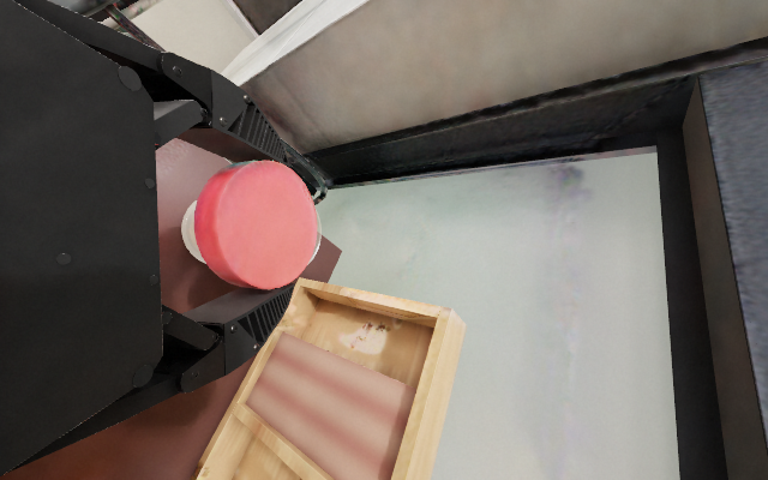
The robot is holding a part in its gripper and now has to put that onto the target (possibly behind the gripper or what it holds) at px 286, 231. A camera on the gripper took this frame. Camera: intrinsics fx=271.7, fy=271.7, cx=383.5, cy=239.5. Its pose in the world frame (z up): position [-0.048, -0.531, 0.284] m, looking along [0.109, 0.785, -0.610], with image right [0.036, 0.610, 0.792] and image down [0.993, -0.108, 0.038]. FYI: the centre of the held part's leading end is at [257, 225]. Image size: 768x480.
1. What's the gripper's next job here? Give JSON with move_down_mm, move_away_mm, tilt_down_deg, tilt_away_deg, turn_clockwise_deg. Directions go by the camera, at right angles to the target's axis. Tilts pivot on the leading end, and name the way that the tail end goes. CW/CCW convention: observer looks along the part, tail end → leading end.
{"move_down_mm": 3.7, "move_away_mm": 32.1, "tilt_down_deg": 1, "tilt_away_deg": -14, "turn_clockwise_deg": 0}
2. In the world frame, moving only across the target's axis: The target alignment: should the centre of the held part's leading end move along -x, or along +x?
+x
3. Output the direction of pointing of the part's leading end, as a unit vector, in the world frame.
[-0.01, -0.23, -0.97]
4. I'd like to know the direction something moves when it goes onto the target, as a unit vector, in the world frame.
[0.00, 0.00, -1.00]
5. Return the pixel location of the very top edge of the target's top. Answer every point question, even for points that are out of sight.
[287, 187]
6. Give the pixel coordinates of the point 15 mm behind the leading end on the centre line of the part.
[277, 225]
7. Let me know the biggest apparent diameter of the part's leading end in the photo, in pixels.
125 px
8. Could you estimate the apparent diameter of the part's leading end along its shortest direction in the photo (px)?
106 px
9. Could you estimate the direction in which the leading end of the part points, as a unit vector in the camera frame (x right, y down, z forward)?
[-0.91, -0.02, 0.41]
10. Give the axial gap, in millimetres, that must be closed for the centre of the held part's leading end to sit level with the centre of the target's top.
20.5 mm
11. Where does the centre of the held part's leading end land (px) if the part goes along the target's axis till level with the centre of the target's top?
[241, 225]
